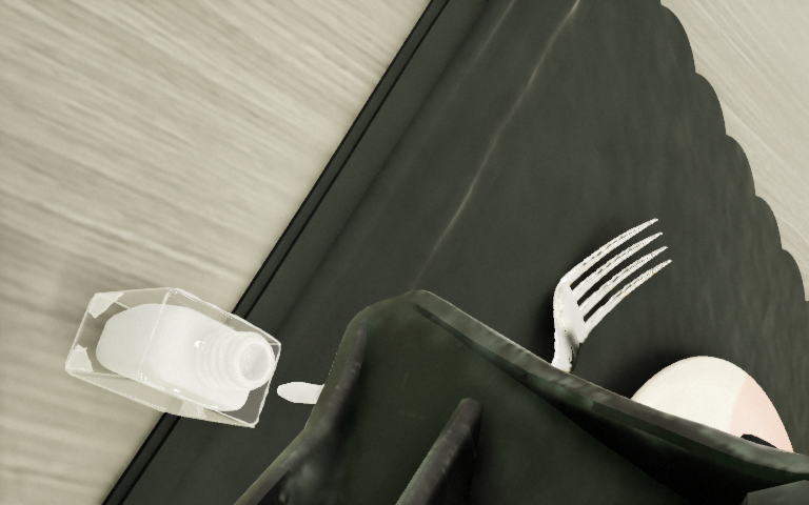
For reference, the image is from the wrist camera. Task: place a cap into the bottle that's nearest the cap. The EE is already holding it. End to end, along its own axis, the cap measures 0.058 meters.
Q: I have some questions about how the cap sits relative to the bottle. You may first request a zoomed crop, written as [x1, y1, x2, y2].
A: [160, 280, 340, 460]
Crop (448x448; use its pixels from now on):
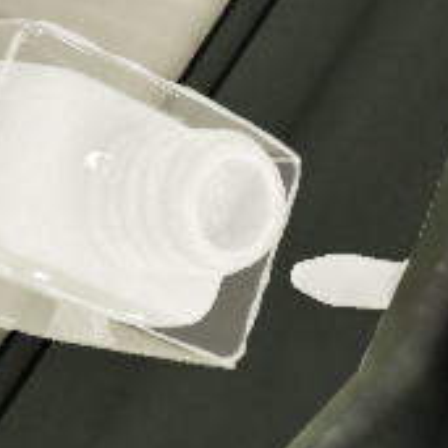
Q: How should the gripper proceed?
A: Shift the cap 4.9 mm toward the top of the picture and 4.8 mm away from the viewer. Then guide it straight in.
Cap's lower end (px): [303, 275]
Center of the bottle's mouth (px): [236, 204]
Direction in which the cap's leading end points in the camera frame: [-0.71, 0.02, 0.70]
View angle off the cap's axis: 39°
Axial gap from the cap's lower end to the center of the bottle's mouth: 14.8 mm
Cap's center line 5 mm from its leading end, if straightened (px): [348, 278]
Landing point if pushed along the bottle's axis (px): [181, 265]
